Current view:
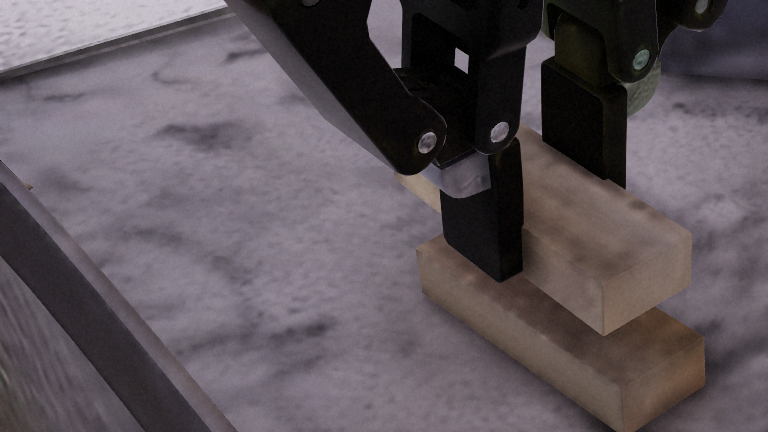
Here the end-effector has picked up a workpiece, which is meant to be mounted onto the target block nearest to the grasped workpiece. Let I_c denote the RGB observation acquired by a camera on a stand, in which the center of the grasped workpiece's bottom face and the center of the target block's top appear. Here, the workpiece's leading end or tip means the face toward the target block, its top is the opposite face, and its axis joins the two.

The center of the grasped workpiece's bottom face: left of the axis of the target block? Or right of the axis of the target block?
left
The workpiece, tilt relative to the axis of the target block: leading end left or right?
left
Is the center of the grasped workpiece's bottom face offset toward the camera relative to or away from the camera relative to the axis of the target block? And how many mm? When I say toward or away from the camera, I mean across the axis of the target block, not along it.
2.6 mm toward
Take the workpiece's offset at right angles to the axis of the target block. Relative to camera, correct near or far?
Far
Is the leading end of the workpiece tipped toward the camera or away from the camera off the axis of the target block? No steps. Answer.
away
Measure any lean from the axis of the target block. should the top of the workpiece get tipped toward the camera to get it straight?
no
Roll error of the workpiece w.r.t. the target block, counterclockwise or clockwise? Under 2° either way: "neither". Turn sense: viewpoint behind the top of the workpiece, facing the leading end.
neither
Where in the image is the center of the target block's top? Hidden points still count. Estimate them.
[551, 289]
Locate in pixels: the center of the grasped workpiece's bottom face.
[534, 229]
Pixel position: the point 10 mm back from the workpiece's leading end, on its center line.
[532, 195]
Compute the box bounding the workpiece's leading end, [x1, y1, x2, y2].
[394, 138, 691, 338]
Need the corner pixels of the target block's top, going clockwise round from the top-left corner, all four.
[412, 247], [492, 203], [707, 335], [621, 390]
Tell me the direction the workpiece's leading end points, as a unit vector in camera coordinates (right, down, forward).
[0.10, 0.79, 0.61]
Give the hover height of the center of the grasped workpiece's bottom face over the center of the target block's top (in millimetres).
19.6
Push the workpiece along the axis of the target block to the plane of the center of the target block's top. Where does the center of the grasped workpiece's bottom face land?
[541, 296]
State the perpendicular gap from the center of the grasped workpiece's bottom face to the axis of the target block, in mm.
3.6
